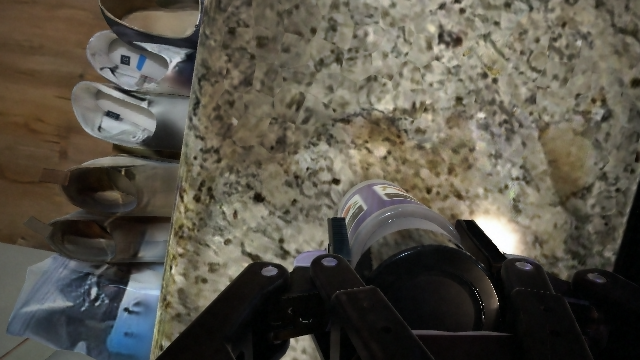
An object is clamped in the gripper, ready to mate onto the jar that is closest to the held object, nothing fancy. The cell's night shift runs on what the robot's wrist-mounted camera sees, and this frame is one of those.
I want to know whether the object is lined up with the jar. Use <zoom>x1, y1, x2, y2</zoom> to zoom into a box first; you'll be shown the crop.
<zoom>300, 130, 530, 360</zoom>
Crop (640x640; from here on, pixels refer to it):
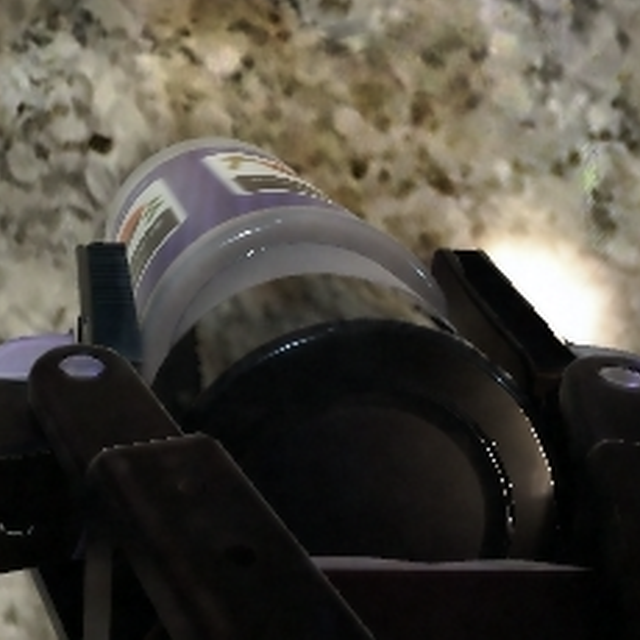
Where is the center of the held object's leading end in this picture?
(314, 445)
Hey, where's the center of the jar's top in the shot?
(335, 425)
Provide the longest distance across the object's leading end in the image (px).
354
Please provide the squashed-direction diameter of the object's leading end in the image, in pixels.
336
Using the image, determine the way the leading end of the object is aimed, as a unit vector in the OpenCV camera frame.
[-0.01, -0.11, 0.99]
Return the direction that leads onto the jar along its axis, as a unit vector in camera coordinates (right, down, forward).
[-0.01, -0.13, 0.99]
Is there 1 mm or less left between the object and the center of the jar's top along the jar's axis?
Yes
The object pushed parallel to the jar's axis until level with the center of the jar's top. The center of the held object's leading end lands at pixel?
(313, 444)
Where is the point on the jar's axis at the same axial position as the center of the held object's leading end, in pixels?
(336, 426)
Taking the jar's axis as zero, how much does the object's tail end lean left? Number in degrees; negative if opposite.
0
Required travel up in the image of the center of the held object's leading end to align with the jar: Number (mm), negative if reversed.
2.5
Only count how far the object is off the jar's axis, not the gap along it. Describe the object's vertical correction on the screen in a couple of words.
Move it up
